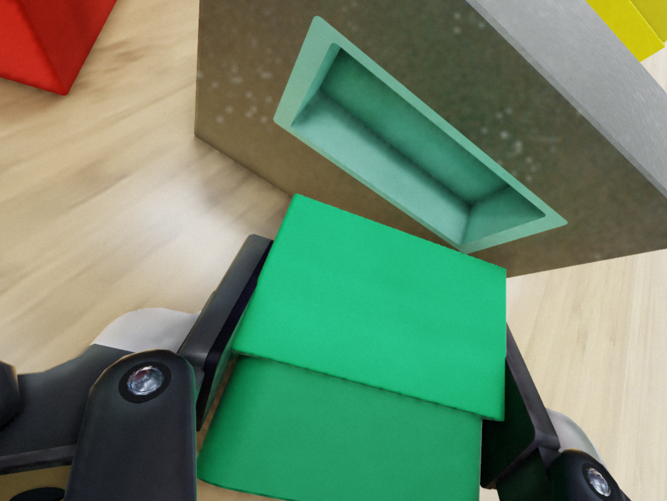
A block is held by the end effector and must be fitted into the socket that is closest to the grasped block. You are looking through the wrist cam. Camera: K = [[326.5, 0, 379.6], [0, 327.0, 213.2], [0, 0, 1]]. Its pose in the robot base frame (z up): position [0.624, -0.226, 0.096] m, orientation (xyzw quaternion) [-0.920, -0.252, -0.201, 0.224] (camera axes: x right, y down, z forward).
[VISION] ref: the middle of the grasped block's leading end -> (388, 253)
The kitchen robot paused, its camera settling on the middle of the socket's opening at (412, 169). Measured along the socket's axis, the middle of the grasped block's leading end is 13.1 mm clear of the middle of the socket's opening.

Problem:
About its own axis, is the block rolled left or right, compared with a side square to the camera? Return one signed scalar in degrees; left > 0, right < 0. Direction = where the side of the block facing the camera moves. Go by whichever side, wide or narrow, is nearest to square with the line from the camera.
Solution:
-15
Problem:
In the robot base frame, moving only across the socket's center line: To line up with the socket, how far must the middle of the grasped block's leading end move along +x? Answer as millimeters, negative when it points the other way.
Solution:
-12.2
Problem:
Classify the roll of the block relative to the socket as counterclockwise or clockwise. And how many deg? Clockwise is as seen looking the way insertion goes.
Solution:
counterclockwise, 12°
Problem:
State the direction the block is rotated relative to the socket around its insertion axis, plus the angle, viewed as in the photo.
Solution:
counterclockwise, 12°
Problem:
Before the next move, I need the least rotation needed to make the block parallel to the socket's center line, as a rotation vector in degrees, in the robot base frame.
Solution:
[4, 0, -8]
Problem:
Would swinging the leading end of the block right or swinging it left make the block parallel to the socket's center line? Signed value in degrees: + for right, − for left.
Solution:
9
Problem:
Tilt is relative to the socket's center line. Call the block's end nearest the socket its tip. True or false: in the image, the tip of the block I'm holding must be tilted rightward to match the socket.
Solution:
True
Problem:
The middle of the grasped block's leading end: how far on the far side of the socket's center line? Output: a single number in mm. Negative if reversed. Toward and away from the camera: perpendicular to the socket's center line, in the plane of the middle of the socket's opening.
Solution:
25.8
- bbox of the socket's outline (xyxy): [289, 40, 547, 245]
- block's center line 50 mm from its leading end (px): (346, 446)
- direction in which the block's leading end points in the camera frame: [0.20, -0.83, 0.53]
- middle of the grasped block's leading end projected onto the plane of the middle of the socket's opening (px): (401, 219)
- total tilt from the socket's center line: 9°
